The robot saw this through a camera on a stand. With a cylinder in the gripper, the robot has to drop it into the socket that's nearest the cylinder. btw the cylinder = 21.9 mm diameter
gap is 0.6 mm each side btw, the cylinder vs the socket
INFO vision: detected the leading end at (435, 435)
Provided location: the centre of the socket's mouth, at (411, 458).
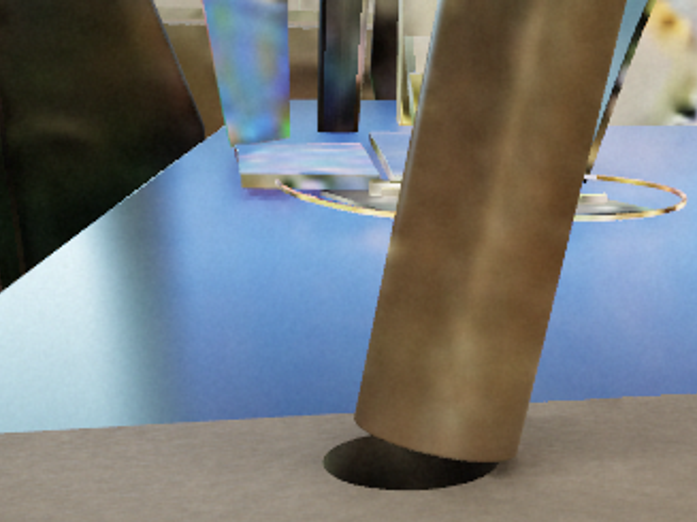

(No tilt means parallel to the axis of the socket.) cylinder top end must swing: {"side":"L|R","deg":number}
{"side":"L","deg":13.0}
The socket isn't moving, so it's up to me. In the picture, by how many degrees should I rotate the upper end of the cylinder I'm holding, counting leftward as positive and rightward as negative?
13.0°
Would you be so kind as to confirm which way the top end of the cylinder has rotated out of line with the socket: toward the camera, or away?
Away
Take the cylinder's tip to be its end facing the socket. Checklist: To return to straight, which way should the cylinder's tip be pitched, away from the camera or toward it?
The tip should be pitched 4.9° away from the camera.
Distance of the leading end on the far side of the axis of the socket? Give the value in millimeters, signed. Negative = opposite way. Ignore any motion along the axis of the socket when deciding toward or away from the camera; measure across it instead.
+0.3
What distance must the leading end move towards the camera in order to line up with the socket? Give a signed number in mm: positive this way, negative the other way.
+0.3
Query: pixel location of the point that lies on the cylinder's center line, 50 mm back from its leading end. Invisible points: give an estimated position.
(523, 42)
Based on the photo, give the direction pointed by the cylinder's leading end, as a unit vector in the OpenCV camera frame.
[-0.23, 0.93, 0.27]
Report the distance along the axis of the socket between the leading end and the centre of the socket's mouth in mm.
3.0 mm
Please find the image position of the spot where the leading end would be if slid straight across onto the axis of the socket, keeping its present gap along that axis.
(410, 437)
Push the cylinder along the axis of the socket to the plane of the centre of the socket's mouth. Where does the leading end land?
(436, 457)
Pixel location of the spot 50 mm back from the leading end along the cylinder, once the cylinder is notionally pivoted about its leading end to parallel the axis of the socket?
(430, 27)
